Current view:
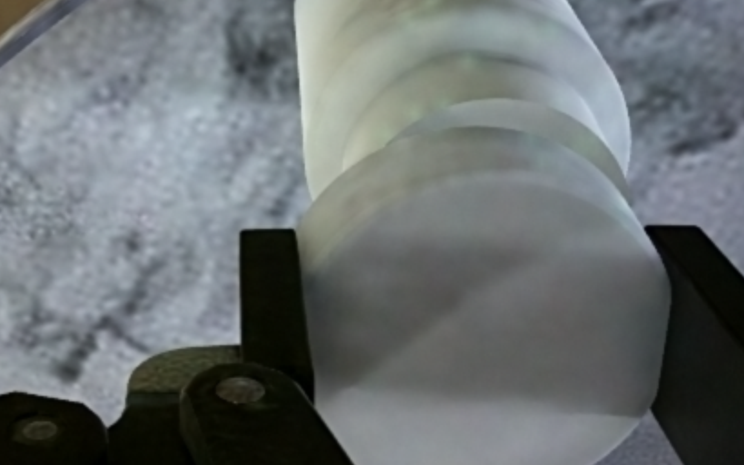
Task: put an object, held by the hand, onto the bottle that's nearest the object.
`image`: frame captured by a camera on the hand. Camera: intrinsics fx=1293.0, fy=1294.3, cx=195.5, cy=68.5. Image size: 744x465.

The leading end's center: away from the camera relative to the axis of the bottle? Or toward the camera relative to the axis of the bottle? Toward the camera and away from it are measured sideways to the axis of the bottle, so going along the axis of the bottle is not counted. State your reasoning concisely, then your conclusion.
Leading end at (460, 292), bottle at (488, 226)
Gap along the axis ≈ 23.2 mm
Pushed straight on, it lands at (437, 204)
Its miss has a component of 34.0 px toward the camera
Scale that way ≈ 6.04 px/mm
Offset = 34.0 / 6.04 = 5.6 mm
Final answer: toward
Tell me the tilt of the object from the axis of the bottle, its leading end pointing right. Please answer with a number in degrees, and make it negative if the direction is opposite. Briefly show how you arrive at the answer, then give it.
Leading end at (460, 292)
10 mm back along its center line: (476, 335)
If it were straight, that would be at (472, 337)
The difference has a component of 4.9 px right
At about 8.37 px/mm, that's 4.9 / 8.37 = 0.6 mm
Its rear end leans asin(0.6 / 10) = 3° that way, so its leading end points left
Final answer: -3
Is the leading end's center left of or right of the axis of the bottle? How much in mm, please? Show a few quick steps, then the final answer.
Leading end at (460, 292), bottle at (488, 226)
Gap along the axis ≈ 23.2 mm
Pushed straight on, it lands at (437, 204)
Its miss has a component of 42.7 px left
Scale that way ≈ 6.99 px/mm
Offset = 42.7 / 6.99 = 6.1 mm
Final answer: 6.1 mm left
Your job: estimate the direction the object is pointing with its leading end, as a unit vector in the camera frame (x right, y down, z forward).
[0.00, -0.36, 0.93]
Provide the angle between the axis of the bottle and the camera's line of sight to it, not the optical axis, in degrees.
31
